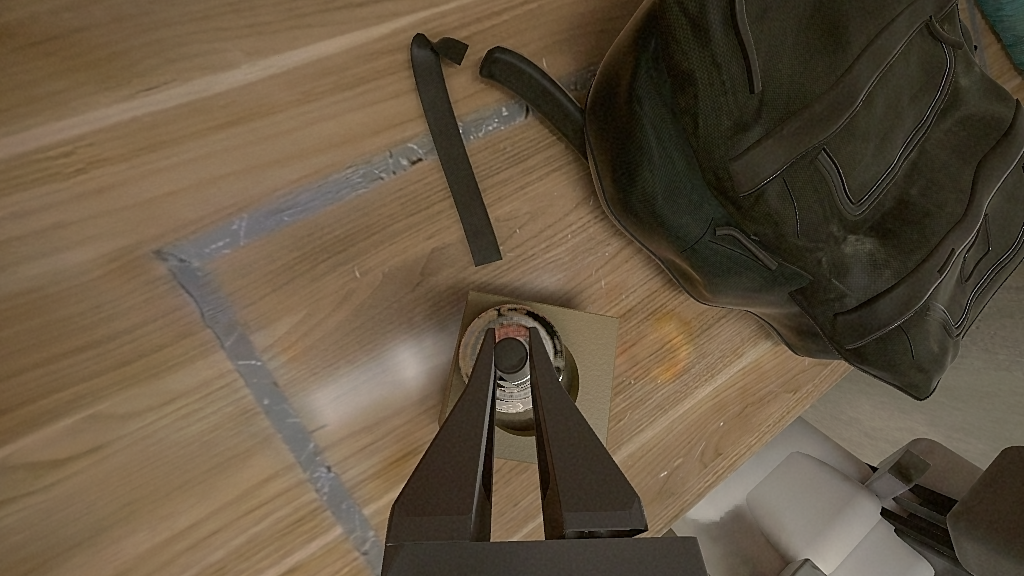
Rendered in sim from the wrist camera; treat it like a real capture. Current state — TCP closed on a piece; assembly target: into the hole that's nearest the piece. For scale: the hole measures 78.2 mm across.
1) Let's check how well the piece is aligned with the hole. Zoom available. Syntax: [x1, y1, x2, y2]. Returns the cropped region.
[370, 190, 670, 490]
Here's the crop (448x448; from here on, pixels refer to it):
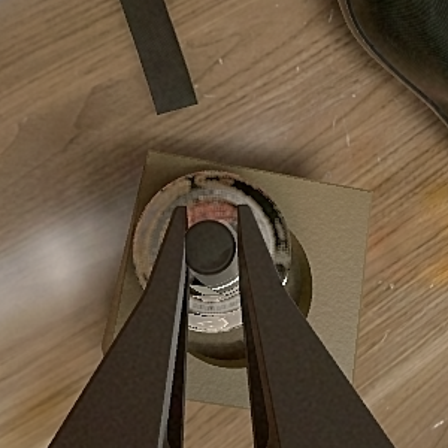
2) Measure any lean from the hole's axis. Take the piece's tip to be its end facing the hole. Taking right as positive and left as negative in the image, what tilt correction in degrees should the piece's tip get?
-6.5°
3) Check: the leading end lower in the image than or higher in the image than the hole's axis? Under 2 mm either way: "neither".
Higher
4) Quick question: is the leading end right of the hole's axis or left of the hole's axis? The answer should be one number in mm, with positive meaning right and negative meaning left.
-12.7
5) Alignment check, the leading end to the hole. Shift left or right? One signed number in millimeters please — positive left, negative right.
-12.7
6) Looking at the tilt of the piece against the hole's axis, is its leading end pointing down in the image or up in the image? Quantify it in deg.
0.9° up
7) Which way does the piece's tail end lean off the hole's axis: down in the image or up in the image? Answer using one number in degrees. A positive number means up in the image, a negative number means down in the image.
-0.9
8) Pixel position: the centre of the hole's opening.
[235, 284]
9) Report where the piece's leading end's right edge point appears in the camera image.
[291, 249]
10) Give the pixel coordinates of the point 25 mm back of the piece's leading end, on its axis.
[211, 249]
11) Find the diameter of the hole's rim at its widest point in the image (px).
163
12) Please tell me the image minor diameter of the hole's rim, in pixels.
156
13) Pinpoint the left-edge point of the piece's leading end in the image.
[133, 249]
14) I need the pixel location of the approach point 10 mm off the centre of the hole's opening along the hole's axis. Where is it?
[238, 285]
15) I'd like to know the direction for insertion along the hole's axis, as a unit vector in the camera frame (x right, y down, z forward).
[-0.10, 0.21, 0.97]
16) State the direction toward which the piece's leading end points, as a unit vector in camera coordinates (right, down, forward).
[0.01, 0.19, 0.98]
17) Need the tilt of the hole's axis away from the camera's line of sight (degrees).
8.9
